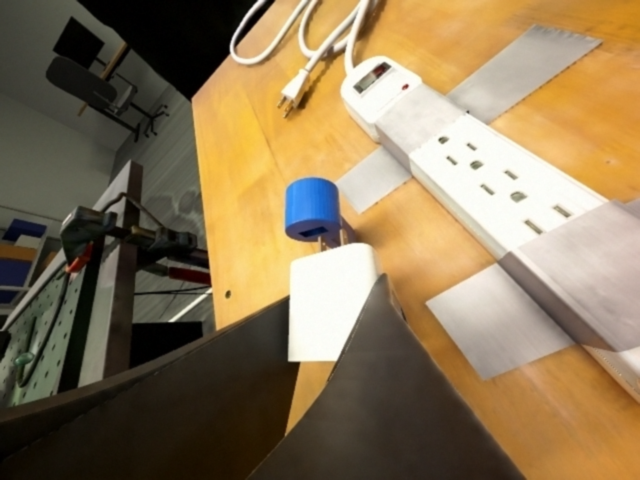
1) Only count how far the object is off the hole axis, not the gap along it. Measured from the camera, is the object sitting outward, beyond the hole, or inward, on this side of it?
Inward
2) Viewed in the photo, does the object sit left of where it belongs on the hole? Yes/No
No
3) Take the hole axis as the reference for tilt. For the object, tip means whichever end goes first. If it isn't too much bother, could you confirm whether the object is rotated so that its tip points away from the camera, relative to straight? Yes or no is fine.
Yes
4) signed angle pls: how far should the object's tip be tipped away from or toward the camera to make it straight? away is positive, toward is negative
-7°
